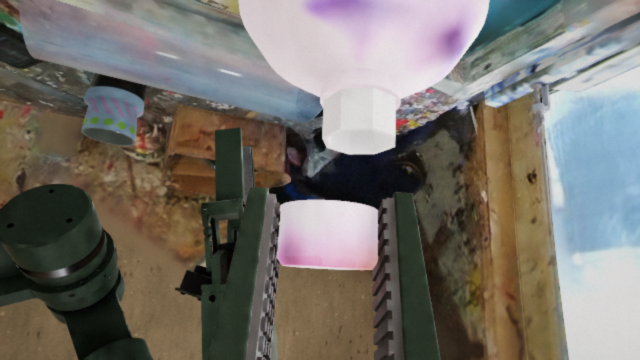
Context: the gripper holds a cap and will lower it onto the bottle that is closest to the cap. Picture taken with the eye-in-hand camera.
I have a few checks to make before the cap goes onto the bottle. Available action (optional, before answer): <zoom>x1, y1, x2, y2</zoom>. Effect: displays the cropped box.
<zoom>260, 60, 510, 310</zoom>
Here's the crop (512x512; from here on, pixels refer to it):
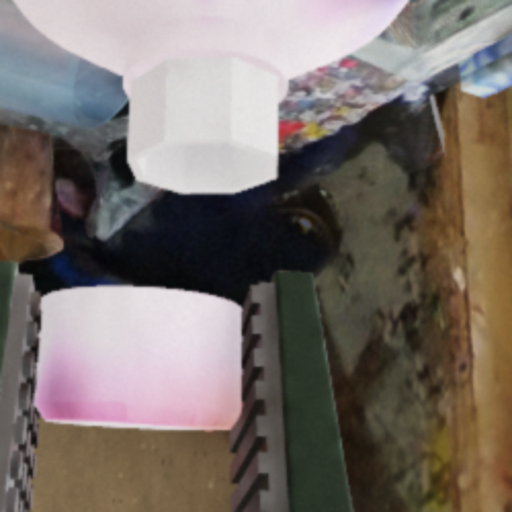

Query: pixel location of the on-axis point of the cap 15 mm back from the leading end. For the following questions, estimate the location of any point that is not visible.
[136, 418]

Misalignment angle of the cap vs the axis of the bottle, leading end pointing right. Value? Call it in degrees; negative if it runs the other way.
-0.3

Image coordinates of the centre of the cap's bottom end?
[141, 307]

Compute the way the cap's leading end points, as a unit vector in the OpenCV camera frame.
[0.05, -0.96, 0.26]

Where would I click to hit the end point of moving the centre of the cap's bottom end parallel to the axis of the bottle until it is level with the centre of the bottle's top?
[147, 165]

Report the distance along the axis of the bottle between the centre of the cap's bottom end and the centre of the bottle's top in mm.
21 mm

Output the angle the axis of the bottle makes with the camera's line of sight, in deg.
68.8 degrees

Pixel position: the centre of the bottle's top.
[202, 168]

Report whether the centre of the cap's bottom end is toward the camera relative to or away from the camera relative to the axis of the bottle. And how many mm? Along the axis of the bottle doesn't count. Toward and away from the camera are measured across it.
toward, 1 mm
